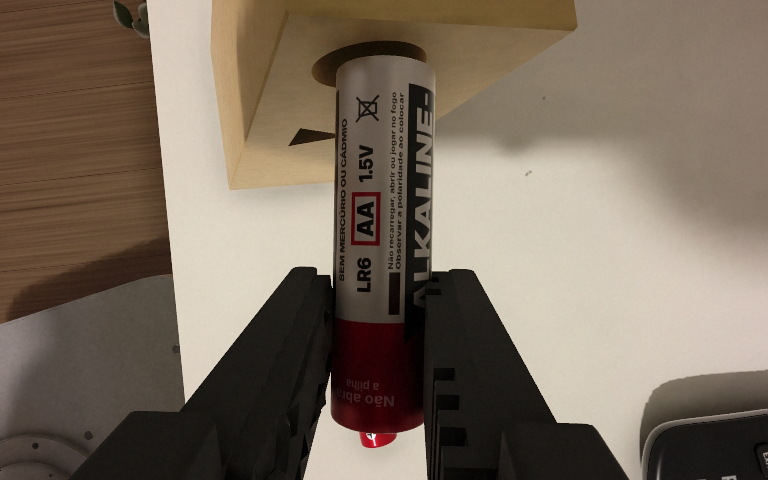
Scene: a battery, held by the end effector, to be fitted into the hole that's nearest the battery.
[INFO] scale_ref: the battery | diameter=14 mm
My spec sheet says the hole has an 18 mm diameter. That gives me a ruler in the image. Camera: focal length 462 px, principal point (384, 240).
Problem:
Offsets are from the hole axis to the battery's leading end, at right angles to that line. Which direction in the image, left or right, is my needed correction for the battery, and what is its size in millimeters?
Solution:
Left, 2.4 mm
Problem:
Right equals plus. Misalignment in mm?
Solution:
2.4 mm
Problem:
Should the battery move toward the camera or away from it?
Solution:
away
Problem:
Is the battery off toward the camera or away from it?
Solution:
toward
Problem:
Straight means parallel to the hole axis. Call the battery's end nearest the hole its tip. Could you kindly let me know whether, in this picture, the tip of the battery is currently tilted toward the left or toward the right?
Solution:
The tip is tilted toward the right.
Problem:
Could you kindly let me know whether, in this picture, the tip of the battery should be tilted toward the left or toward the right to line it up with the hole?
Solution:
The tip should be tilted toward the left.
